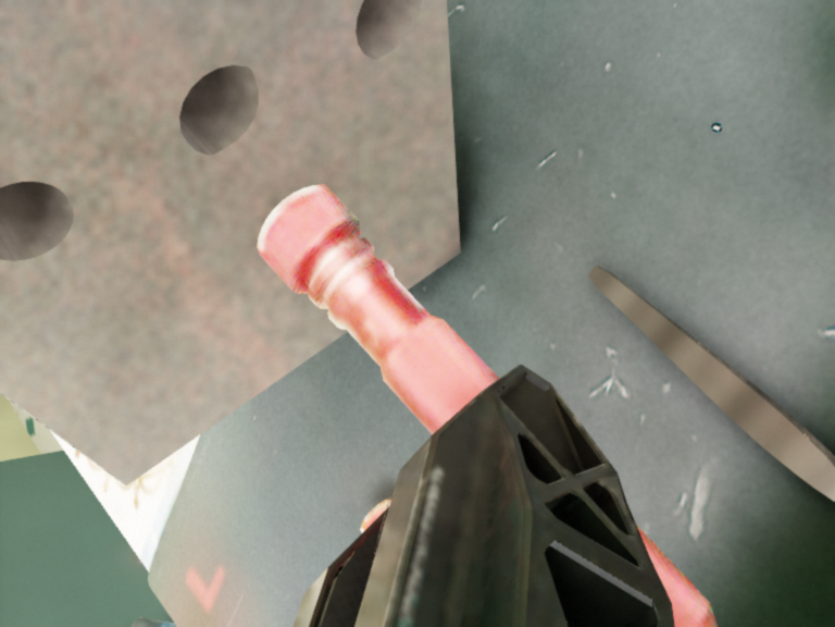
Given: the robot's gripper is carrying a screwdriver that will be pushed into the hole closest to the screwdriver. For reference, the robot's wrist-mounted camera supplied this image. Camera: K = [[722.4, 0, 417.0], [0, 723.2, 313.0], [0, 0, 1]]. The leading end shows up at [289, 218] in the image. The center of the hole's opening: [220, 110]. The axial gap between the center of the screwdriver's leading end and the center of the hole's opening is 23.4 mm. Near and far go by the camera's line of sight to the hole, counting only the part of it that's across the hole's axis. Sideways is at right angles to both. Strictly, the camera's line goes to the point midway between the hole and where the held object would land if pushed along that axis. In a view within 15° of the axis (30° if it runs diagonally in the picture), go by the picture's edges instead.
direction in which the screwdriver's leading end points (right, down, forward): [-0.66, -0.70, 0.27]
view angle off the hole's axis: 42°
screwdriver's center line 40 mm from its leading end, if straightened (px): [446, 392]
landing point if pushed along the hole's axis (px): [217, 139]
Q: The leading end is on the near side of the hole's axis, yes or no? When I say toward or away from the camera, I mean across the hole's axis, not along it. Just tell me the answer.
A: no
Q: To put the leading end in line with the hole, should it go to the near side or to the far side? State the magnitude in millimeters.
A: near side, 4.2 mm
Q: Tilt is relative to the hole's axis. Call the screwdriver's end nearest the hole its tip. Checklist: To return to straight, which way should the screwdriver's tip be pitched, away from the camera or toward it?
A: The tip should be pitched 11° away from the camera.
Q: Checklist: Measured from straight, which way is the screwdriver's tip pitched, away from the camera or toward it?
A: The tip is pitched 11° toward the camera.
